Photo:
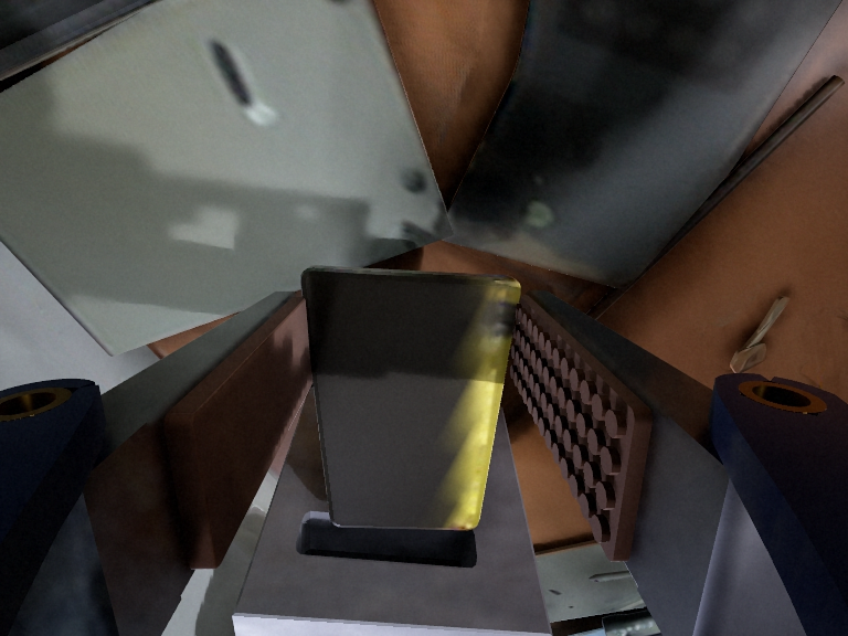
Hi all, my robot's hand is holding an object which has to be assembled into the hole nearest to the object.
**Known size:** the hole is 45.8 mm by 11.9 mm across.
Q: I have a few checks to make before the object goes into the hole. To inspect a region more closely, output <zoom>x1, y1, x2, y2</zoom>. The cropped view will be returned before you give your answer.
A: <zoom>160, 176, 620, 636</zoom>
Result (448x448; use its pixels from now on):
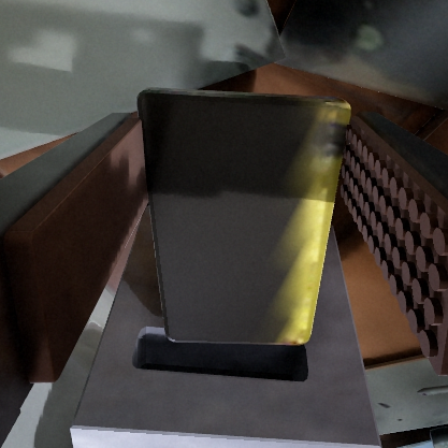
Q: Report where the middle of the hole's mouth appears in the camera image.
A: (222, 353)
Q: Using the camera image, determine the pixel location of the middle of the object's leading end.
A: (238, 338)
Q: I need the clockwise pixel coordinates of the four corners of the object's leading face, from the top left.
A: (171, 328), (305, 330), (308, 348), (166, 346)
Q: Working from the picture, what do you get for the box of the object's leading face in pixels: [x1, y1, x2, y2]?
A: [166, 328, 308, 348]
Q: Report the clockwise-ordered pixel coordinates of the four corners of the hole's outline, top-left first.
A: (140, 325), (305, 339), (309, 382), (129, 368)
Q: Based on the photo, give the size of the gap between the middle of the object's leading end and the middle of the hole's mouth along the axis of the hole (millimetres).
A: 3.2
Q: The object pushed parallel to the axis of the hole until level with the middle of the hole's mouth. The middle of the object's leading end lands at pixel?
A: (236, 345)
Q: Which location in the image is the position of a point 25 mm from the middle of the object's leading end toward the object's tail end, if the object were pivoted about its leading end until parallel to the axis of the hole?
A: (250, 274)
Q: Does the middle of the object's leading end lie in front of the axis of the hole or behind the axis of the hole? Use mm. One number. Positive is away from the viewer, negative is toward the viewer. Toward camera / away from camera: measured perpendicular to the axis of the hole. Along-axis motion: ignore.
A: 3.0
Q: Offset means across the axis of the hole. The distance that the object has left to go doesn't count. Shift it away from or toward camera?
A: Toward
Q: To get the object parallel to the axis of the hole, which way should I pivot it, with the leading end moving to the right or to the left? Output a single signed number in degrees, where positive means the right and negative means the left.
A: -7
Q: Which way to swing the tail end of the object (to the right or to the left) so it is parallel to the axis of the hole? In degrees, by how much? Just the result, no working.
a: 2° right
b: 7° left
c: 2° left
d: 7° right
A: d
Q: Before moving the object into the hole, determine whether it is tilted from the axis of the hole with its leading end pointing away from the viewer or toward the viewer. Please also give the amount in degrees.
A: 14° toward
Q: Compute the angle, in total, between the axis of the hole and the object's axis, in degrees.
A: 15
